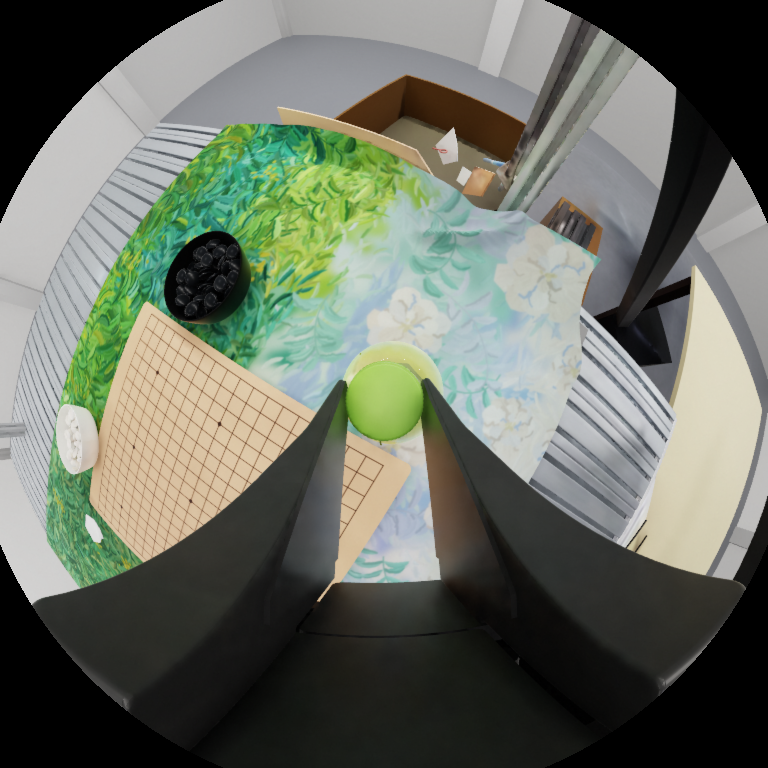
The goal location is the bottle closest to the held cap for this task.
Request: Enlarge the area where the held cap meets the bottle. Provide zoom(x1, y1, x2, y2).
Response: zoom(290, 340, 430, 480)
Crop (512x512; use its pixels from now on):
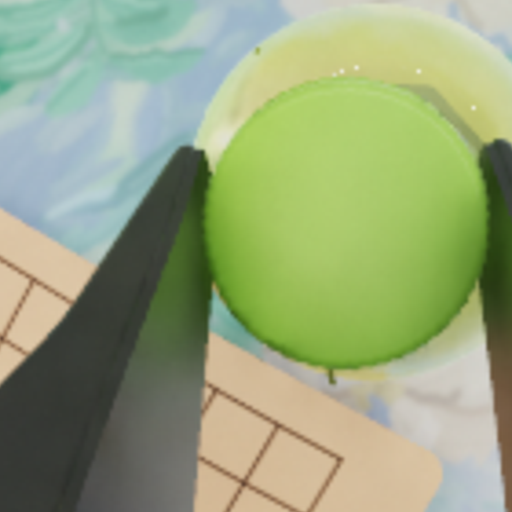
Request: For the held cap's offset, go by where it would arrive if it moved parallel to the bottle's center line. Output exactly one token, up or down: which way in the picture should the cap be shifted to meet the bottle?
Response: up
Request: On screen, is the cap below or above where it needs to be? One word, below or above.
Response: below
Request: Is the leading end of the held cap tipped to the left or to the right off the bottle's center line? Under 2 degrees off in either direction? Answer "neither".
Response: neither
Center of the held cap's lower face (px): [345, 215]
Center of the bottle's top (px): [386, 185]
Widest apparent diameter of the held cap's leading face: 277 px
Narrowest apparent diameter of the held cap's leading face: 271 px
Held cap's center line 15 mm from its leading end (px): [346, 226]
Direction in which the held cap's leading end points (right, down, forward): [-0.01, -0.02, 1.00]
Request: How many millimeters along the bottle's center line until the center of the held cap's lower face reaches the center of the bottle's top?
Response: Hard to tell from nearly end-on: probably 0 to 6 mm. A look from the side would settle it.
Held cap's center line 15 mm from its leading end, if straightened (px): [345, 216]
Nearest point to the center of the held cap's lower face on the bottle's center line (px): [387, 184]
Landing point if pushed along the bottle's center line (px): [345, 215]
